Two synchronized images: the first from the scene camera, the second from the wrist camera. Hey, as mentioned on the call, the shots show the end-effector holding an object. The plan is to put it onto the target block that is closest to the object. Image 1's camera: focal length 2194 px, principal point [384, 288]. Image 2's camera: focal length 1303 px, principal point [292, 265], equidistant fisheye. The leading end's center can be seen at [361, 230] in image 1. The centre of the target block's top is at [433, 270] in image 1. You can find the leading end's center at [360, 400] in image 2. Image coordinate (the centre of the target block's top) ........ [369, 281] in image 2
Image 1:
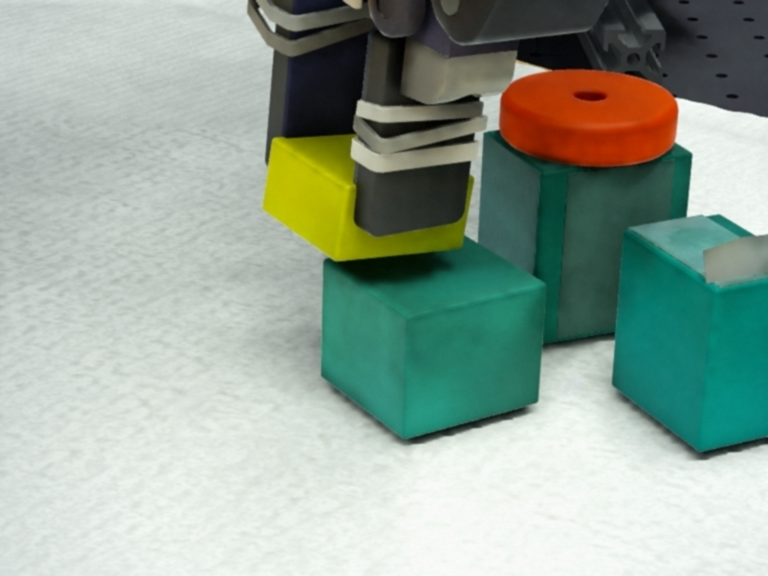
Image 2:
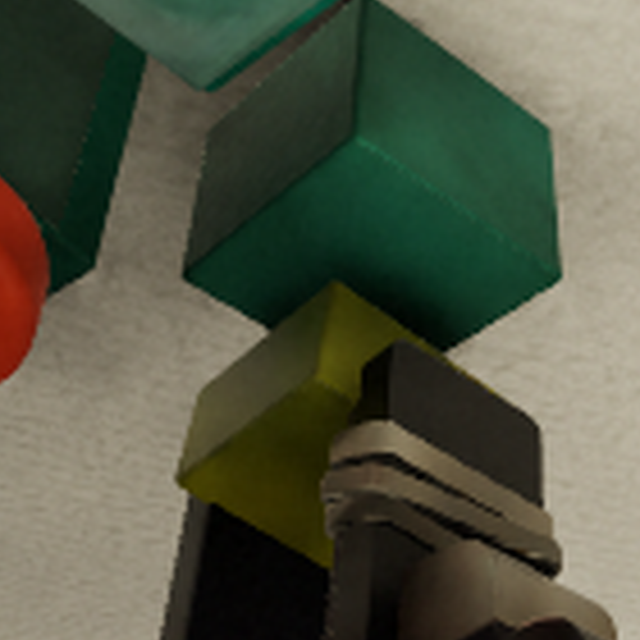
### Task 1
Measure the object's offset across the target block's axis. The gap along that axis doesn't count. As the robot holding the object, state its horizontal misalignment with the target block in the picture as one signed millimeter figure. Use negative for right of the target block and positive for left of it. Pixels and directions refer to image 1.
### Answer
+14 mm

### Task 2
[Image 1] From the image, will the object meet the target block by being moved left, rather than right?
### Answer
No

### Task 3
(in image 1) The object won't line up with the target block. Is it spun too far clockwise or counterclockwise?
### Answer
It's spun 1.9° too far counterclockwise.

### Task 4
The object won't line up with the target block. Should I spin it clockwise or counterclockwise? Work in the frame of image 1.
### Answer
Spin it 1.9° clockwise.
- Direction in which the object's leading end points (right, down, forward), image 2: [0.15, -0.66, 0.74]

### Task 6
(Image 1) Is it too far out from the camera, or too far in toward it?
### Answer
Too far out from the camera, 4 mm.

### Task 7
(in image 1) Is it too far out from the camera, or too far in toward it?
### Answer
Too far out from the camera, 4 mm.
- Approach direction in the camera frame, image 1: [-0.03, 0.91, 0.40]
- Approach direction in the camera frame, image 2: [0.08, -0.75, 0.66]

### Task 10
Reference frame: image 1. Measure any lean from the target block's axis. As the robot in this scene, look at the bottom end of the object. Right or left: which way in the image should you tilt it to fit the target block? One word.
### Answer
right

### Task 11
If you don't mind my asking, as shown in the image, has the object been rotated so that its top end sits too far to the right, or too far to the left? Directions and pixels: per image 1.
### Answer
Its top end sits 7.4° too far to the right.

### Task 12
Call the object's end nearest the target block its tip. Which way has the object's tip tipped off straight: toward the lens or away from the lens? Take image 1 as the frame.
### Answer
Toward the lens, by 2.0°.

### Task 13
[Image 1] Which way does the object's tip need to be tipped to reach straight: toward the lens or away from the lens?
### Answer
Away from the lens, by 2.0°.
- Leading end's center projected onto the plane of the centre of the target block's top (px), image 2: [363, 361]
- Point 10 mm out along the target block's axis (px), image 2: [365, 351]
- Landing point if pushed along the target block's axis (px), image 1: [360, 258]

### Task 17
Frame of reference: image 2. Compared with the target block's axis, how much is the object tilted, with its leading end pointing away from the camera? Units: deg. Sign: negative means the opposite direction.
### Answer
+6.5

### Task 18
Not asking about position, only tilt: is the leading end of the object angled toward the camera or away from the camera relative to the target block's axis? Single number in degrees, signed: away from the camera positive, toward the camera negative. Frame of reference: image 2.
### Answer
+6.5
